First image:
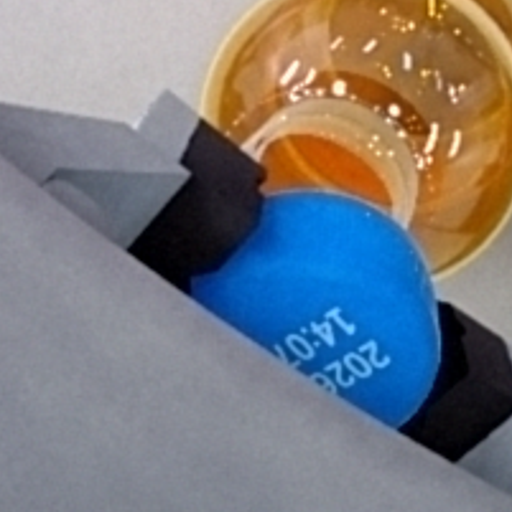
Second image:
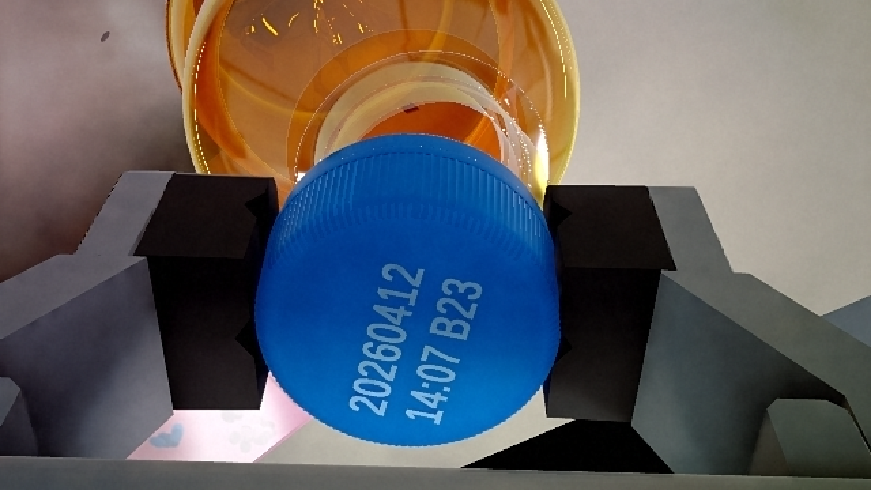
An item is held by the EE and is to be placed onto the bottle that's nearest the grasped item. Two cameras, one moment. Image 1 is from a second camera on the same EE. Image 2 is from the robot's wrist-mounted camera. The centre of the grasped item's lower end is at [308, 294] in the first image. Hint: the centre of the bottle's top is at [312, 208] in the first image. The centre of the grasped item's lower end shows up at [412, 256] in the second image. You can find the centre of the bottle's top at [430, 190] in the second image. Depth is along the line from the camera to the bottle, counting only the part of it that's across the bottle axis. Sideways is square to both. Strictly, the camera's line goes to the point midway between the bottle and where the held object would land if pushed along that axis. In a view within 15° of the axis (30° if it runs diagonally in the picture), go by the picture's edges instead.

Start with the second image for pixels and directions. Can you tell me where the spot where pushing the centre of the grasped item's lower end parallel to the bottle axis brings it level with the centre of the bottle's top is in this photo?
[385, 194]
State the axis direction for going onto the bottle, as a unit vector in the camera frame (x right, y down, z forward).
[-0.21, -0.43, 0.88]
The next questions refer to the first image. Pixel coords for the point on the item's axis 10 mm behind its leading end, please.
[305, 346]
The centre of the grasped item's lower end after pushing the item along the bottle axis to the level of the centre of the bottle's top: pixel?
[342, 234]
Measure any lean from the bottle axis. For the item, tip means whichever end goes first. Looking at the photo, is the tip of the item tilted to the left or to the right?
To the left.
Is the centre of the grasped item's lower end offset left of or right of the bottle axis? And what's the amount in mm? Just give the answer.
Right, 5 mm
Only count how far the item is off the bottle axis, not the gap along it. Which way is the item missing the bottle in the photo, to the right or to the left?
It's missing it to the right.
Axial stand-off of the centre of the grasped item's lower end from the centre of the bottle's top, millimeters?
17 mm
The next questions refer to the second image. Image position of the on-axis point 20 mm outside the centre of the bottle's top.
[471, 266]
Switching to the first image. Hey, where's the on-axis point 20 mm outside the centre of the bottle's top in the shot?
[265, 276]
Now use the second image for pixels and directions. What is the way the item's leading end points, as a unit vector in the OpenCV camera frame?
[0.02, -0.52, 0.85]
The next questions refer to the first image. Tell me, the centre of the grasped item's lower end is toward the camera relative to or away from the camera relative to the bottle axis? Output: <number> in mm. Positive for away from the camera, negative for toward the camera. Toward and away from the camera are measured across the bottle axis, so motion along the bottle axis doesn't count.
1
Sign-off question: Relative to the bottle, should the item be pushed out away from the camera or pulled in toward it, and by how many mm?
In toward the camera, 1 mm
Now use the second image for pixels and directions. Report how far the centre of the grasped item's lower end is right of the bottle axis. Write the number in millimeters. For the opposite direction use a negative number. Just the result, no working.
-5
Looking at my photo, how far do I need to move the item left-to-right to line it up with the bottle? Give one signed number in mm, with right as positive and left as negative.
+5 mm
